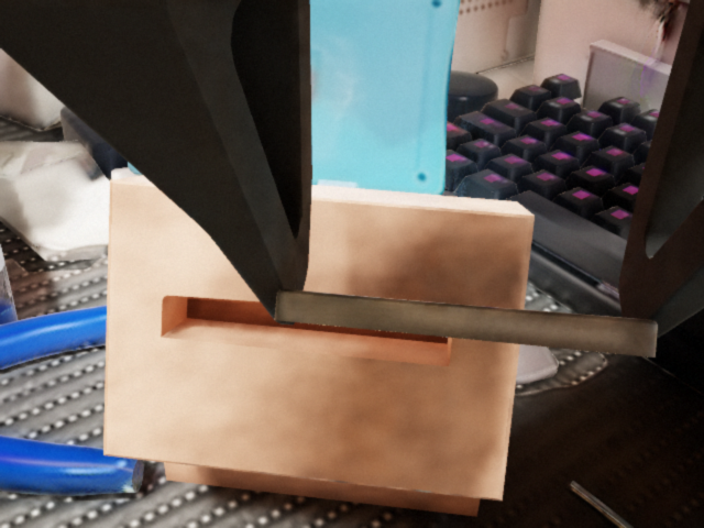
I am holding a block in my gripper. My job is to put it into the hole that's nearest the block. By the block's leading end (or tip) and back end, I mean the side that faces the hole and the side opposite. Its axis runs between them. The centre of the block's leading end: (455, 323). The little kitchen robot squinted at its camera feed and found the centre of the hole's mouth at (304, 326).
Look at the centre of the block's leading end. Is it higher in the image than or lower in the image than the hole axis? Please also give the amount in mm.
6.2 mm higher
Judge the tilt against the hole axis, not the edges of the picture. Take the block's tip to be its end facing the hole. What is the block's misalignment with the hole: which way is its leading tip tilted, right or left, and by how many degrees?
Left, 2 degrees
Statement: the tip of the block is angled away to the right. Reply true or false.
false
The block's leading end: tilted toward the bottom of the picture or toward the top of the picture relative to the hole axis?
Down
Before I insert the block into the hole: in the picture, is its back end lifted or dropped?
Lifted
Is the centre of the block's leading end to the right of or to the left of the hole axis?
Right
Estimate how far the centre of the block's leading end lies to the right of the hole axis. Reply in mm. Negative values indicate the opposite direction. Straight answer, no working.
30.6
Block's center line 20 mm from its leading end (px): (463, 322)
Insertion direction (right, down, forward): [0.10, -0.16, 0.98]
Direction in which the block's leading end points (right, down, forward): [0.07, 0.09, 0.99]
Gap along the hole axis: 19.6 mm
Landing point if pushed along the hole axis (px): (452, 300)
